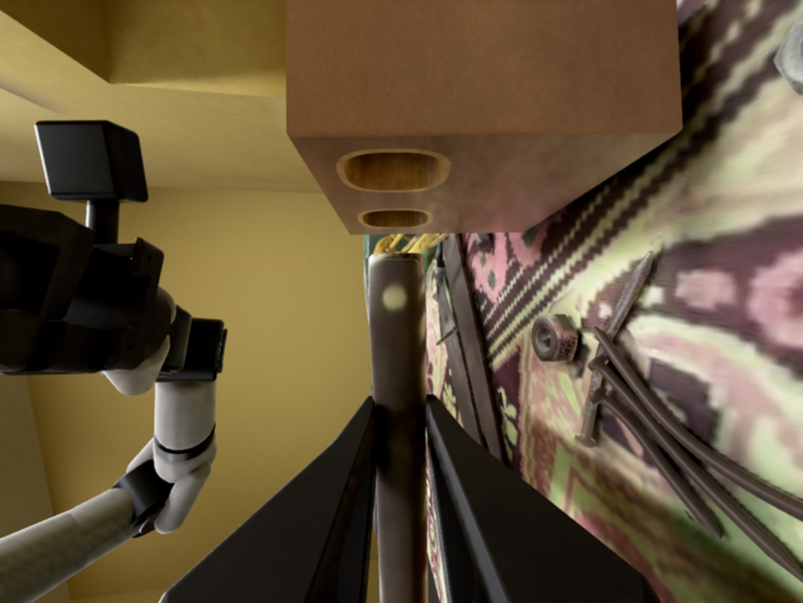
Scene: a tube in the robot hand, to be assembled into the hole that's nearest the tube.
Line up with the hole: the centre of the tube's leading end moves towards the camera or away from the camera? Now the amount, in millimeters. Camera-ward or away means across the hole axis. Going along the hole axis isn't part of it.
8.1 mm towards
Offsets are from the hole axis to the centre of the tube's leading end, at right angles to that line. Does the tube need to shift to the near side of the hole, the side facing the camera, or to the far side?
near
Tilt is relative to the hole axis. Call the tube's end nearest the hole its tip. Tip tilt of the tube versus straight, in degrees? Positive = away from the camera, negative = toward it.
-7°
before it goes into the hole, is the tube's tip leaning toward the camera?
yes
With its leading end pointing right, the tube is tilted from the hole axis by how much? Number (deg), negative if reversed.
-1
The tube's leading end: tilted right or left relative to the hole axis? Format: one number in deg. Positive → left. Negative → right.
1
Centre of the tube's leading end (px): [396, 254]
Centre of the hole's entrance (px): [395, 219]
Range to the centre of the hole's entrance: 10.0 cm
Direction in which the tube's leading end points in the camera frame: [-0.02, -1.00, -0.08]
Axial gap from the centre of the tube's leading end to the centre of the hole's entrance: 9.3 mm
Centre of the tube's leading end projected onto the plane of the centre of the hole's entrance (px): [395, 226]
